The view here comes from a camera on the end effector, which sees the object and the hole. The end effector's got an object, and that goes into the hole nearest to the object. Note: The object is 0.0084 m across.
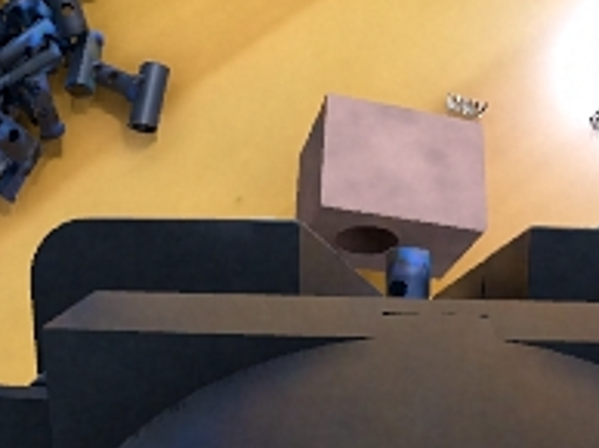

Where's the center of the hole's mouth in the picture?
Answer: x=366, y=240
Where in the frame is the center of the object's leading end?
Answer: x=408, y=251
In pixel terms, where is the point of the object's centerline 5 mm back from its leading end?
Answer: x=407, y=278
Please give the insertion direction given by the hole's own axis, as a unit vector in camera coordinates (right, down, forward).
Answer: [-0.02, -0.92, 0.38]
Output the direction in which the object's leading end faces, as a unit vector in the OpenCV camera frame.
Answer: [0.01, -0.99, 0.10]
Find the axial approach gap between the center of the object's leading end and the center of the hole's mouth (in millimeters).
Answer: 2
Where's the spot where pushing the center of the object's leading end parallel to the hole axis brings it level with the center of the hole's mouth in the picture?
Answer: x=408, y=239
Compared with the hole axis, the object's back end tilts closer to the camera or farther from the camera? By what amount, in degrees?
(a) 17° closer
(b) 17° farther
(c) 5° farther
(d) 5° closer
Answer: b
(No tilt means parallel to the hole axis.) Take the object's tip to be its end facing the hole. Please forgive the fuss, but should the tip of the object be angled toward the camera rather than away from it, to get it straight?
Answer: No
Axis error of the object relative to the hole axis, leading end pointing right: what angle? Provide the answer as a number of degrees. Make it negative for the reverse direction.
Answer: 1
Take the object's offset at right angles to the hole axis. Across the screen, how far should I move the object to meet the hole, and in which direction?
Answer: 8 mm to the left
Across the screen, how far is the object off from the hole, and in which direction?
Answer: 8 mm to the right
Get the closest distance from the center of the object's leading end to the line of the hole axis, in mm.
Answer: 8
